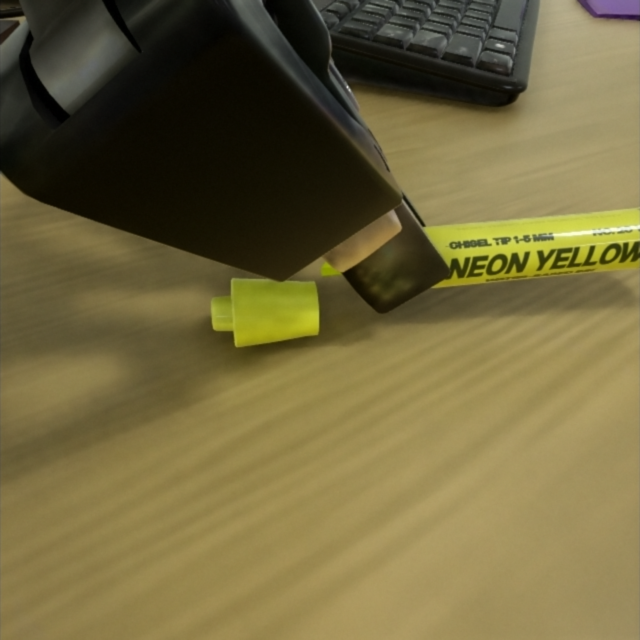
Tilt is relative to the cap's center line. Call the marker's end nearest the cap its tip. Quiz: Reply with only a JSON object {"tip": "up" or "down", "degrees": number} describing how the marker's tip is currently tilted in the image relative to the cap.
{"tip": "down", "degrees": 2.4}
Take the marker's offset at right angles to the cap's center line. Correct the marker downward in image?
Yes
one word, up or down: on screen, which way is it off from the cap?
up
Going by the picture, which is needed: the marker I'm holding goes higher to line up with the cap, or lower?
lower
